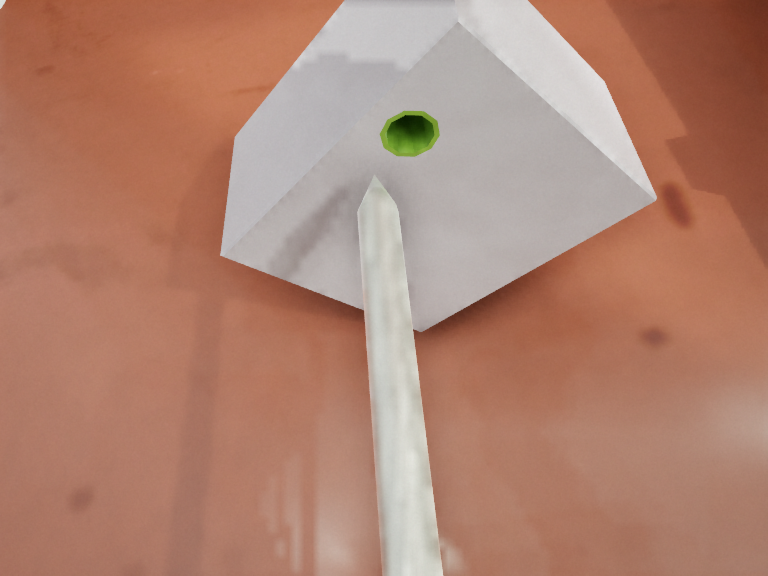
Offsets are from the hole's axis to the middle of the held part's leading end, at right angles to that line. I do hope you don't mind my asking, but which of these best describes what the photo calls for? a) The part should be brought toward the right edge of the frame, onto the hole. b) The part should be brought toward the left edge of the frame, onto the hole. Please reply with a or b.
a
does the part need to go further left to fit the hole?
no
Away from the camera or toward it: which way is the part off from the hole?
away
